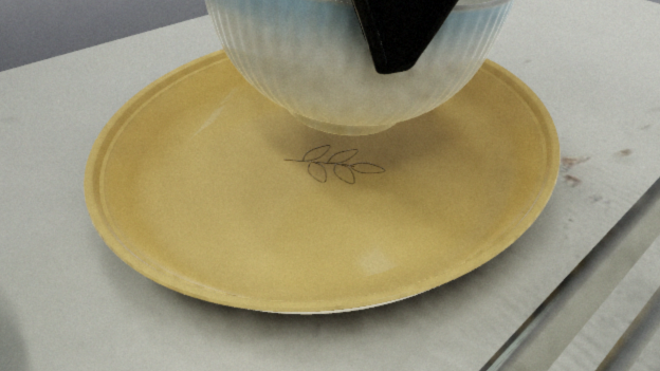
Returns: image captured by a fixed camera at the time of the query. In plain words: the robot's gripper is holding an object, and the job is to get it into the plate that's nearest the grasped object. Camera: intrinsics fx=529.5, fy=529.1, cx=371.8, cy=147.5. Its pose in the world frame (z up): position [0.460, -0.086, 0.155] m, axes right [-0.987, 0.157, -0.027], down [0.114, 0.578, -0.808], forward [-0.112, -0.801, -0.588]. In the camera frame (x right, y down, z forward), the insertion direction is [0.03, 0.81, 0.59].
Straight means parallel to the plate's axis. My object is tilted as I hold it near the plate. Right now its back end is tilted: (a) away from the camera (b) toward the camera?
a
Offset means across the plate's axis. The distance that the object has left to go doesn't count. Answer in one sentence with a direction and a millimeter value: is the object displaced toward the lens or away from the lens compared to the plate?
It is displaced 2.4 mm away from the lens.
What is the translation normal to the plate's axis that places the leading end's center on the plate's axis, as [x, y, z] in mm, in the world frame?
[8.1, 1.9, 0.0]
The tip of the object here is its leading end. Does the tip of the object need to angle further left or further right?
Further right
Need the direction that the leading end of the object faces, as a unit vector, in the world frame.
[0.17, 0.07, -0.98]
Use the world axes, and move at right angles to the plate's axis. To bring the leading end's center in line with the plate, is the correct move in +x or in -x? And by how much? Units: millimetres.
8.1 mm +x
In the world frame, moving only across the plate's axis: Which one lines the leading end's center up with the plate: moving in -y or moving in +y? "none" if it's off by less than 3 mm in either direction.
none
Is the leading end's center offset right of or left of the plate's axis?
Right
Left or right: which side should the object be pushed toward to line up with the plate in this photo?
left
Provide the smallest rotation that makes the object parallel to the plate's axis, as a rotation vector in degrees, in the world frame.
[-4, 10, 0]
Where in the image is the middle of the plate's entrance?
[326, 122]
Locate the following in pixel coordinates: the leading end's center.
[343, 108]
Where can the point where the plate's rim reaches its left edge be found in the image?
[102, 139]
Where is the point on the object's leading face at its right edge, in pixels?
[399, 112]
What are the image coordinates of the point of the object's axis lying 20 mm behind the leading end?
[348, 66]
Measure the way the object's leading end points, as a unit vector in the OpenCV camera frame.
[-0.13, 0.85, 0.50]
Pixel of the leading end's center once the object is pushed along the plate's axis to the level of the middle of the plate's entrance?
[344, 118]
